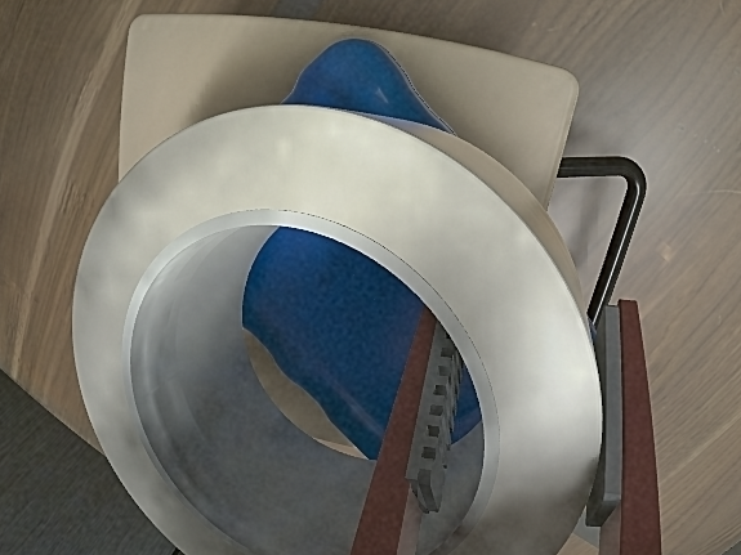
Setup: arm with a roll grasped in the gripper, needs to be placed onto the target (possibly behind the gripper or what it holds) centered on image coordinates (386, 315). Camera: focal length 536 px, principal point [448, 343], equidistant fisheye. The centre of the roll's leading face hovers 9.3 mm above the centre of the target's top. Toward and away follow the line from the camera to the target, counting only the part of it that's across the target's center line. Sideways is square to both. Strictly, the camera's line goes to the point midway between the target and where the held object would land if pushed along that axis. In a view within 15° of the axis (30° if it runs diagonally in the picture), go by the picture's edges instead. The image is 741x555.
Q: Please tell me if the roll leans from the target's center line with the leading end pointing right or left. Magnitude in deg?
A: 8° right
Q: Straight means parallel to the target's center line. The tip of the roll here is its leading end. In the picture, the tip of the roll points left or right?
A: right
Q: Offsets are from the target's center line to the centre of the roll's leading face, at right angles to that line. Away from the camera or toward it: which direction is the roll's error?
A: Away from the camera.
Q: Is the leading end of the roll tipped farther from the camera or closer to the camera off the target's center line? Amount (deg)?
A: 3° farther
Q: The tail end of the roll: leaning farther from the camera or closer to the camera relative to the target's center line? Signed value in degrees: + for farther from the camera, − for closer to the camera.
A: -3
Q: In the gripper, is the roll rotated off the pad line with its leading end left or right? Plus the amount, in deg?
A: 1° right
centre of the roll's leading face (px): [366, 343]
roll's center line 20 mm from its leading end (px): [339, 373]
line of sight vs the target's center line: 27°
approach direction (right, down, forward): [0.08, -0.46, 0.88]
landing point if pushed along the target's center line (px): [373, 328]
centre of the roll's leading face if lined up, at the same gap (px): [380, 330]
